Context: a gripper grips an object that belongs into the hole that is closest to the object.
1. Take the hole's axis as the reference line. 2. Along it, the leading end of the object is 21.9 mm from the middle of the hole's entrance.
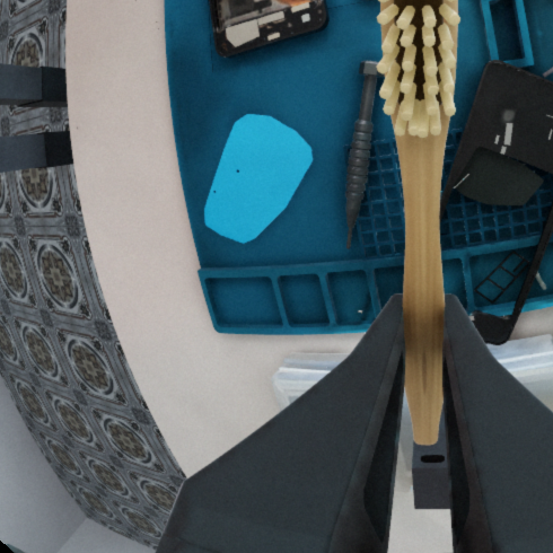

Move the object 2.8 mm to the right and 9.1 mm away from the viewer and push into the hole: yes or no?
No. Swing the object's rear end 26° away from the viewer, pivoting on its leading end. Then make that move, and slide it straight in.

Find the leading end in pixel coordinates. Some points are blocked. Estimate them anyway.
(425, 442)

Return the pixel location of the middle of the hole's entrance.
(432, 458)

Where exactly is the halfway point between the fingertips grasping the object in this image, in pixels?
(424, 310)

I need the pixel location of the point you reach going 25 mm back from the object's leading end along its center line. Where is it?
(425, 423)

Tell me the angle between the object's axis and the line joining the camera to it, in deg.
18°

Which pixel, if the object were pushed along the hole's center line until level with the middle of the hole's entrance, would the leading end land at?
(426, 472)
